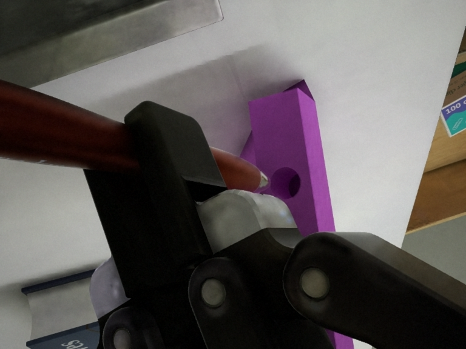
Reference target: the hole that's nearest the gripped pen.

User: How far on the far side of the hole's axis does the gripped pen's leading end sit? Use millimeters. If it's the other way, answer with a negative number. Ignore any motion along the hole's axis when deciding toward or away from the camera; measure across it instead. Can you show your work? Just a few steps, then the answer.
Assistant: Leading end at (266, 183), hole at (285, 183)
Gap along the axis ≈ 32.1 mm
Pushed straight in, it lands at (295, 189)
Its miss has a component of 12.1 px nearer to the camera
Scale that way ≈ 2.17 px/mm
Offset = 12.1 / 2.17 = 5.6 mm
Final answer: -5.6
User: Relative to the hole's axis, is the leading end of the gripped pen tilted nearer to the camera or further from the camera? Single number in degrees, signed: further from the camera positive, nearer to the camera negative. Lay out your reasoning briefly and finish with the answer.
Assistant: If it were straight, the gripped pen would be seen about 24° from end-on
It's seen about 25° from end-on
Its tail end leans 25 - 24 = 1° further from the camera, so its leading end points nearer to the camera
Final answer: -1
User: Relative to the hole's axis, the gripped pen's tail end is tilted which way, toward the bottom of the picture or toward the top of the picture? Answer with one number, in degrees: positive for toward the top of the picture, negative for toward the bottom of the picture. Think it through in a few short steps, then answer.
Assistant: Leading end at (266, 183)
50 mm back along its center line: (192, 164)
If it were straight, that would be at (194, 167)
The difference has a component of 2.1 px toward the top of the picture
At about 3.65 px/mm, that's 2.1 / 3.65 = 0.6 mm
Its tail end leans asin(0.6 / 50) = 1° that way, so its leading end points toward the bottom of the picture
Final answer: 1
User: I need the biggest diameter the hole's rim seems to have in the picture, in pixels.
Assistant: 32
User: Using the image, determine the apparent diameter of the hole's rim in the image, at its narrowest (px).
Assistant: 30
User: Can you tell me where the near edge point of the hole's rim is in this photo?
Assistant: (300, 186)
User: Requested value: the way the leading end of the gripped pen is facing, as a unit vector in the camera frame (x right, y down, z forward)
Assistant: [0.47, 0.12, 0.88]
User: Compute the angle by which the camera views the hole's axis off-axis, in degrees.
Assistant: 22
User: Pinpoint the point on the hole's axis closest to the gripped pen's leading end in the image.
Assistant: (254, 175)
